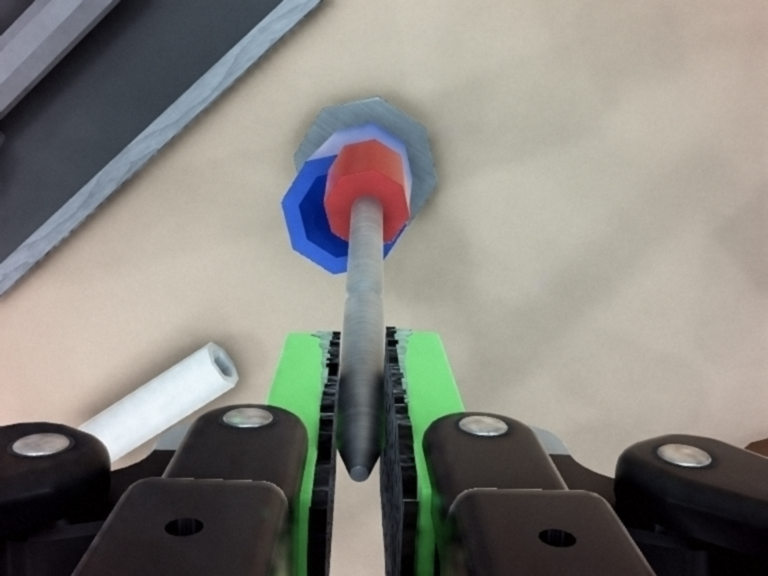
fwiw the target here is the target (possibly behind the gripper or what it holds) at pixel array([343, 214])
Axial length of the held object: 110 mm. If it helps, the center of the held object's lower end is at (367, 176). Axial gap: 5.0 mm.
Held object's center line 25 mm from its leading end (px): (366, 217)
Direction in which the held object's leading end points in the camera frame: [-0.01, -0.47, 0.88]
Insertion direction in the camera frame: [0.05, -0.27, 0.96]
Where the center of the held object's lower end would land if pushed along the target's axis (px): (369, 173)

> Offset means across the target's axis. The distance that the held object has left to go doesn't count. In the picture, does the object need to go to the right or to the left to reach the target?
It needs to go to the left.

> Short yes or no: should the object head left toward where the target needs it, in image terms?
Yes

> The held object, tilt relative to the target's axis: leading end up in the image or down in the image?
Up

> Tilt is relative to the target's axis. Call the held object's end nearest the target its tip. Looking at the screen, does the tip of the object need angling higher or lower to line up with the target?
Lower

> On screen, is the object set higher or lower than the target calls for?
higher

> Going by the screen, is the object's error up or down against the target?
The error is up on the screen.

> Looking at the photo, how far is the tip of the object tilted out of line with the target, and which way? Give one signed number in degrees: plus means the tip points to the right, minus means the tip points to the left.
-3°
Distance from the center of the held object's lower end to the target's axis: 0.0122 m
